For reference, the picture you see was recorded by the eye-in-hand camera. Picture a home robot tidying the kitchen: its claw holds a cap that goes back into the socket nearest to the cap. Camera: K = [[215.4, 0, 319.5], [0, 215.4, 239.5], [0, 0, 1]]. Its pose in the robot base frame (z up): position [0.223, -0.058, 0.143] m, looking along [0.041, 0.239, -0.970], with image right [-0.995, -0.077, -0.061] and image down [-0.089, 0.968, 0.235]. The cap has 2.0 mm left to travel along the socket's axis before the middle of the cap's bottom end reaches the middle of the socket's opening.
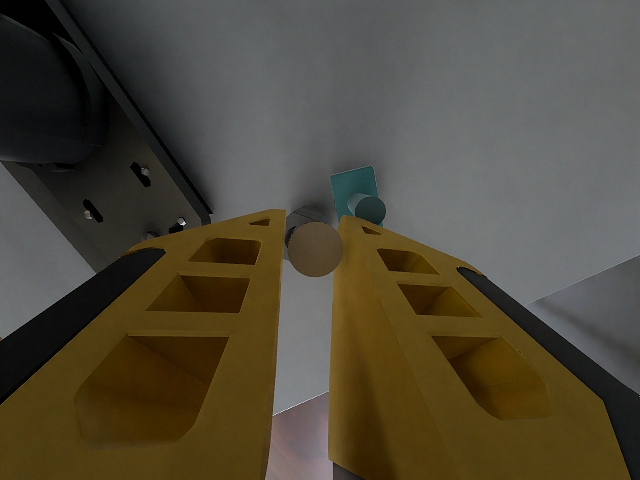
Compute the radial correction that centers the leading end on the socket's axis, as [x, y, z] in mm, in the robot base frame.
[3.0, 2.3, 0.0]
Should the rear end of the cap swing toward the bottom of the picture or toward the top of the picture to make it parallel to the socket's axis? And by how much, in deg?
Down, 8°
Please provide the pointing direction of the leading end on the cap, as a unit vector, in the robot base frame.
[0.18, 0.16, -0.97]
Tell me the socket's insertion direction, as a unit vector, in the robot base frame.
[0.00, 0.00, -1.00]
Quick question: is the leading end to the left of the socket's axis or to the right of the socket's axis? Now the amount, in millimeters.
Right, 3.1 mm
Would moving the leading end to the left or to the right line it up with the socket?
Left
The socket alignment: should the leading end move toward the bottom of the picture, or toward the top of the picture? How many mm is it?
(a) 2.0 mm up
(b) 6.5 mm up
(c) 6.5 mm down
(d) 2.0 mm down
d
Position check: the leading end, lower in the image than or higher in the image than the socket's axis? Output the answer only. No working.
Higher
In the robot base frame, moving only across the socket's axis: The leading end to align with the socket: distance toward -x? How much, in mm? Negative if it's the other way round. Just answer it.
-3.0
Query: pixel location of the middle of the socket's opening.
(298,240)
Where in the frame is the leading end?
(304,237)
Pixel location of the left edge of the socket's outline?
(284,239)
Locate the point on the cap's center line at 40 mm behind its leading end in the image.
(314,247)
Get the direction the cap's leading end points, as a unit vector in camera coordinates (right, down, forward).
[-0.14, -0.09, 0.99]
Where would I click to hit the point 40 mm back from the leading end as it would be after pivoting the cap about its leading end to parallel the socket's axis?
(286,268)
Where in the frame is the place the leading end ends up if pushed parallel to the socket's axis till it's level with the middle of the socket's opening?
(305,236)
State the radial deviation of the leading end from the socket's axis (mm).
3.7 mm
